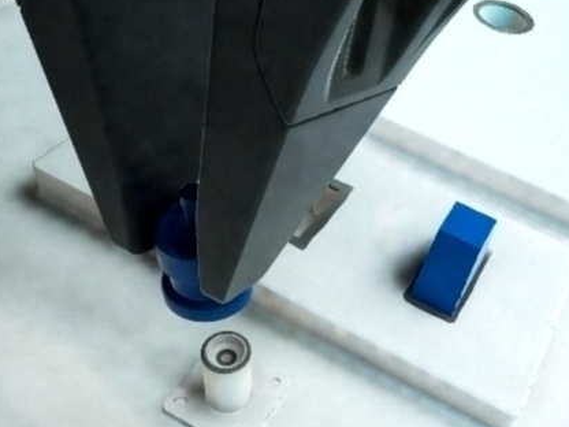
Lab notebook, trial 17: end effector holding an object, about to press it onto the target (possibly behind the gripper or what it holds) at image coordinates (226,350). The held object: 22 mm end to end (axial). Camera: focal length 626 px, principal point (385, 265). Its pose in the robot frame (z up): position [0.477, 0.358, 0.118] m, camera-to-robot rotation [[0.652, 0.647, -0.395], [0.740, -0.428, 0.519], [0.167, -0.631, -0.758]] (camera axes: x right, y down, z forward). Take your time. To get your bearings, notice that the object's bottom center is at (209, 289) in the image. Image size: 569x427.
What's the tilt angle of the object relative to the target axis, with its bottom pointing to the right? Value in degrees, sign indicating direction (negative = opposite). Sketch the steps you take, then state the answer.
Bottom at (209, 289)
20 mm back along its center line: (194, 200)
If it were straight, that would be at (202, 205)
The difference has a component of 8.2 px to the left
At about 7.29 px/mm, that's 8.2 / 7.29 = 1.1 mm
Its top leans asin(1.1 / 20) = 3° that way, so its bottom points to the right
So: 3

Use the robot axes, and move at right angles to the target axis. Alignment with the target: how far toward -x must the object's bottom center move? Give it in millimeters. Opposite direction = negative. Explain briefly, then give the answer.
Move to the right ≈ 2.1 mm, along [0.48, 0.88, 0.00]
Move away from the viewer ≈ -7.3 mm, along [-0.88, 0.48, 0.00]
x: 2.1 × 0.48 + -7.3 × -0.88 = 7.4 mm
So: -7.4

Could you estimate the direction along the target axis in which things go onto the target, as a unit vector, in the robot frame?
[0.00, 0.00, -1.00]

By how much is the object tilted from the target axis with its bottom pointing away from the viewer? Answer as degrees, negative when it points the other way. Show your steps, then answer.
If it were straight, the object would be seen about 37° from end-on
It's seen about 40° from end-on
Its top leans 40 - 37 = 3° away from the viewer, so its bottom points toward the viewer
So: -3

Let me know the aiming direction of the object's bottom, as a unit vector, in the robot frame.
[0.08, 0.02, -1.00]

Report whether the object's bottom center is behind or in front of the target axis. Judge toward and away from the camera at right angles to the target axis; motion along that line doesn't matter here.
Behind

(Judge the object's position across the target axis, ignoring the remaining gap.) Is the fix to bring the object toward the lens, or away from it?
Toward the lens, 7.3 mm.

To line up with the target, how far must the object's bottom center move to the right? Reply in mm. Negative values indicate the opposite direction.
2.1

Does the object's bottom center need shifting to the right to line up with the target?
Yes

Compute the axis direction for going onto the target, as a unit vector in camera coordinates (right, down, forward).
[-0.17, 0.63, 0.76]

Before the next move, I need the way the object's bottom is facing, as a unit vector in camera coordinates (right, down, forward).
[-0.10, 0.67, 0.74]

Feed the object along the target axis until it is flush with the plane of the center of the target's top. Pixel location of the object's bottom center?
(211, 316)

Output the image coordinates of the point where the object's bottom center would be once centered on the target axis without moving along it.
(224, 324)
